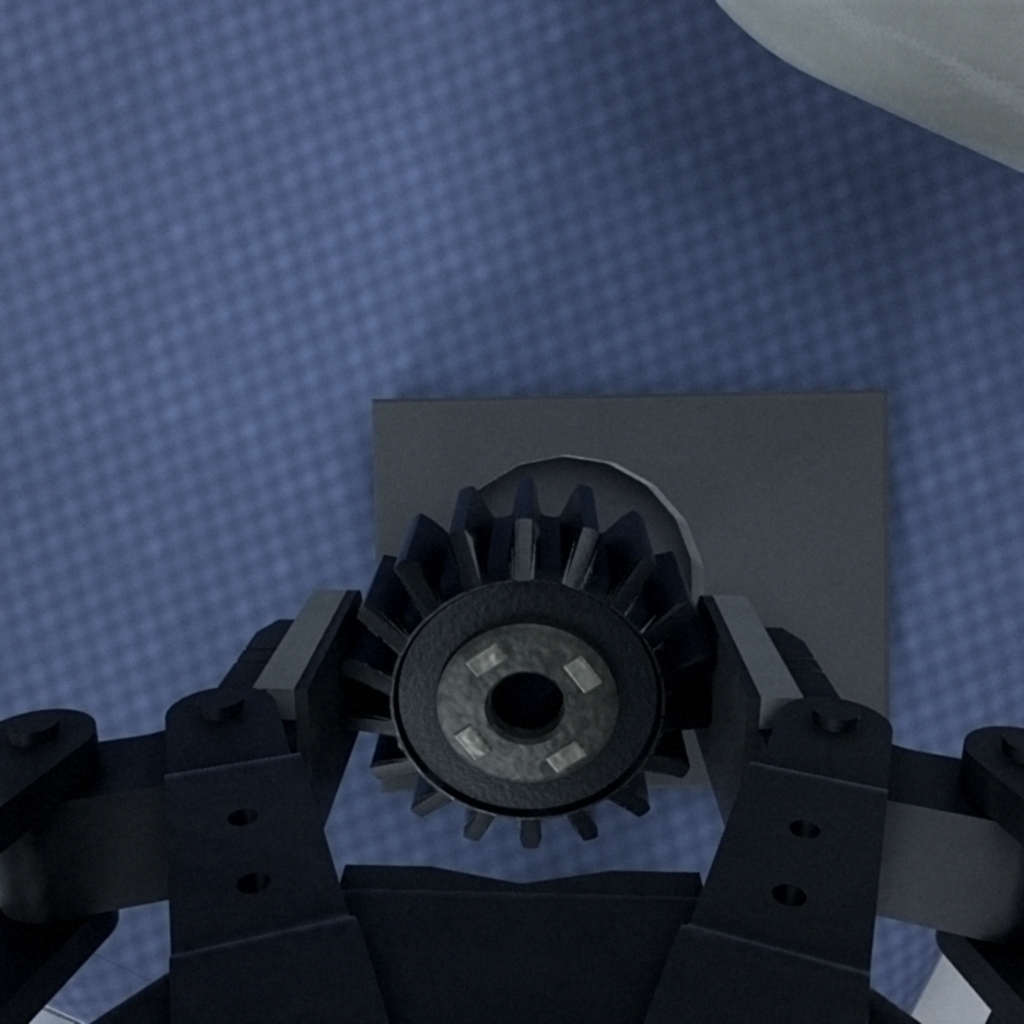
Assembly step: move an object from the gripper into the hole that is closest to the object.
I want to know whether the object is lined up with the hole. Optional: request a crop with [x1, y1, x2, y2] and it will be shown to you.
[280, 290, 820, 830]
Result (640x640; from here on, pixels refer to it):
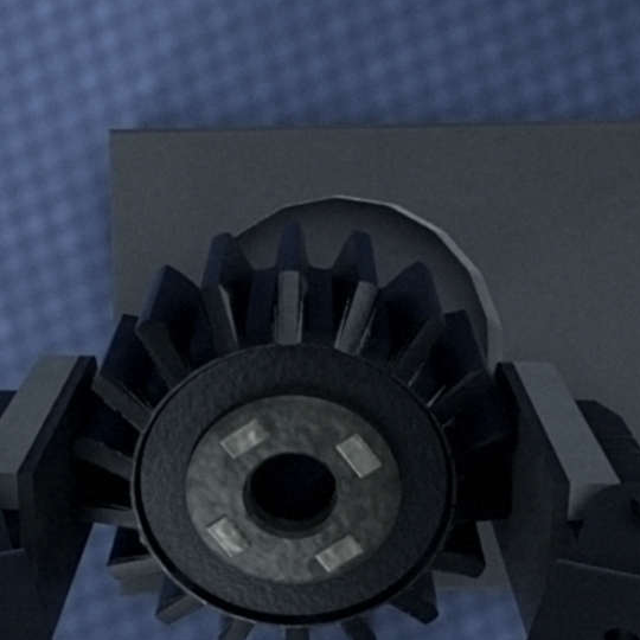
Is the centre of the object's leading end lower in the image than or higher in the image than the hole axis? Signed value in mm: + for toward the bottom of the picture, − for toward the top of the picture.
2
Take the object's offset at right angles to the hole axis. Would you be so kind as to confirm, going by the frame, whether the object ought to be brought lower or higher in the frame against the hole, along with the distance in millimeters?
Higher, 2 mm
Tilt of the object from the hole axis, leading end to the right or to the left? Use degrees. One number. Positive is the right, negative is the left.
1
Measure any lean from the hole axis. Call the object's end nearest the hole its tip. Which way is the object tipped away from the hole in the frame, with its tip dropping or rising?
rising
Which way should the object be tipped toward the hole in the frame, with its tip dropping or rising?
dropping
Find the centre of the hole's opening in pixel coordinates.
(341, 358)
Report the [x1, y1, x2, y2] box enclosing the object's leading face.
[101, 218, 490, 573]
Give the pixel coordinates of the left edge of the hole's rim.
(179, 358)
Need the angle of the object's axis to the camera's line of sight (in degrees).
27 degrees
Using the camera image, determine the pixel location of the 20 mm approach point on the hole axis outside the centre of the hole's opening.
(348, 374)
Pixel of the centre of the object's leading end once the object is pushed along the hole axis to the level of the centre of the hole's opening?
(293, 370)
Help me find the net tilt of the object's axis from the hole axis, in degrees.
18 degrees
